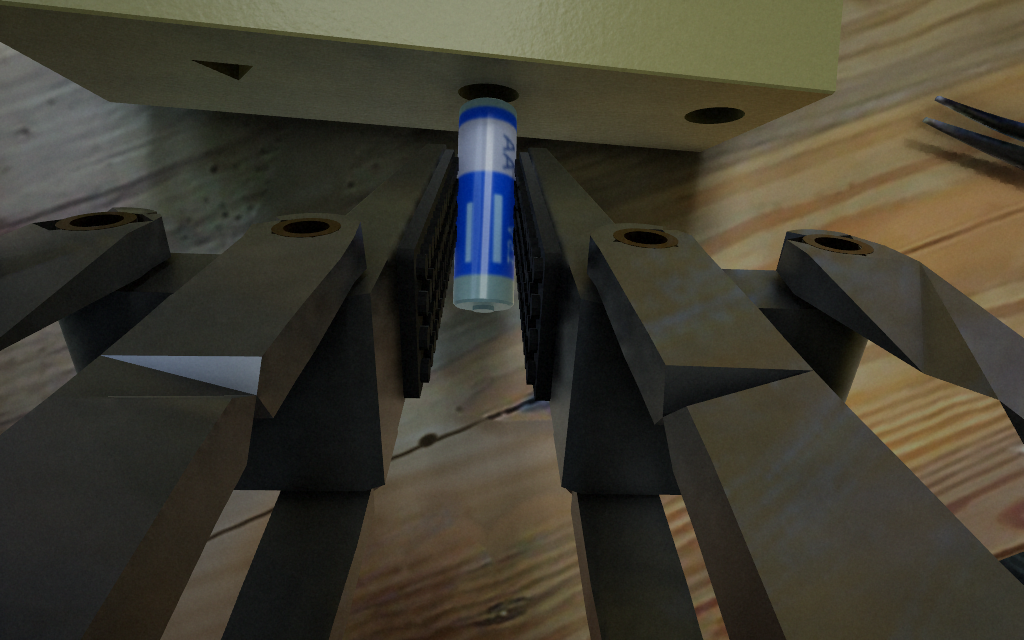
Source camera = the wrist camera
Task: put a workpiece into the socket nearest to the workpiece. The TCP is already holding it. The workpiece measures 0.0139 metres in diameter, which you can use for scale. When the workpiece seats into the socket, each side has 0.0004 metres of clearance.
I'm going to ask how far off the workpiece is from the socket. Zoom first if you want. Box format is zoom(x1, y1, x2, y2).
zoom(310, 40, 620, 350)
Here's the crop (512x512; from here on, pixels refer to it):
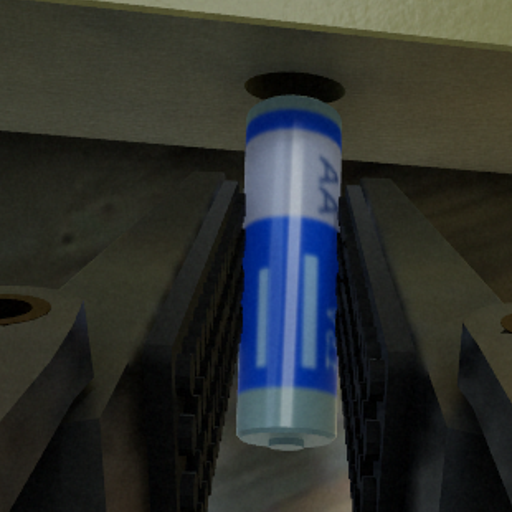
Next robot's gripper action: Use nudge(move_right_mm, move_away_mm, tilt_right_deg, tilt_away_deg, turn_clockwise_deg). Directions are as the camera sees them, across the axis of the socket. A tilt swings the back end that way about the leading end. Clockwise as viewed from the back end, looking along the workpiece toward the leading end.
nudge(0.0, -0.4, -1, 13, 0)
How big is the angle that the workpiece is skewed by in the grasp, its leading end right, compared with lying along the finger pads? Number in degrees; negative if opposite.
0
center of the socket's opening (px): (295, 89)
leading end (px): (294, 118)
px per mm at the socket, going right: 6.9
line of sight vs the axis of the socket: 72°
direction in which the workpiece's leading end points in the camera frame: [0.02, -0.99, 0.15]
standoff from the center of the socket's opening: 4.0 mm
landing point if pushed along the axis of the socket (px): (295, 90)
